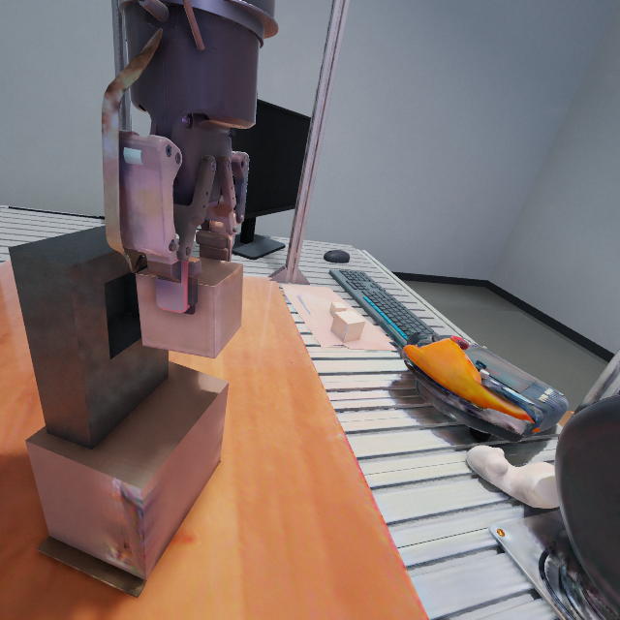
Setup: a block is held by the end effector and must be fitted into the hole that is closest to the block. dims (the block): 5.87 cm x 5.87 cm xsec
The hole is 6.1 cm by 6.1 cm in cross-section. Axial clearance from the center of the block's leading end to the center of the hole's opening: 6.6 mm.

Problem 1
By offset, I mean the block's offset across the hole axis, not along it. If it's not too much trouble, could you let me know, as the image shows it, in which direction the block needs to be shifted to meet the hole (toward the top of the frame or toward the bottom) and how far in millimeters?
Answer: Toward the bottom of the frame, 12 mm
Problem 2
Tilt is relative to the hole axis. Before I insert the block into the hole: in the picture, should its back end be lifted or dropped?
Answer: Dropped
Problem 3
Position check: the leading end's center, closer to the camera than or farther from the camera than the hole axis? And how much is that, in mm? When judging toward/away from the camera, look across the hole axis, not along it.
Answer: Farther, 15 mm
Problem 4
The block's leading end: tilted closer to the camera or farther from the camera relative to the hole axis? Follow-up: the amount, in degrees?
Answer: Closer, 1 deg
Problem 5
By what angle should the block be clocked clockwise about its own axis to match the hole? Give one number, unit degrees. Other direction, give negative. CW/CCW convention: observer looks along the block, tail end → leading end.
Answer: -2
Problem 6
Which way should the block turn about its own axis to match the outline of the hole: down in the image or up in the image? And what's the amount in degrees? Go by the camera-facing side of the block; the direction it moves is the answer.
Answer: Down, 2 deg
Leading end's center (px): (160,297)
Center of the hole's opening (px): (137,306)
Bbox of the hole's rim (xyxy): [103, 258, 162, 359]
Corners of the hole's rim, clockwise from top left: (103,283), (162,258), (162,323), (110,359)
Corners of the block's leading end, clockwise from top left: (134,273), (177,253), (180,315), (142,345)
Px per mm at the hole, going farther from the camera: 0.8
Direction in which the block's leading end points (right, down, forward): [-0.98, -0.16, 0.10]
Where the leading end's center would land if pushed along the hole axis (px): (153,295)
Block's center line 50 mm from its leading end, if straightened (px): (217,314)
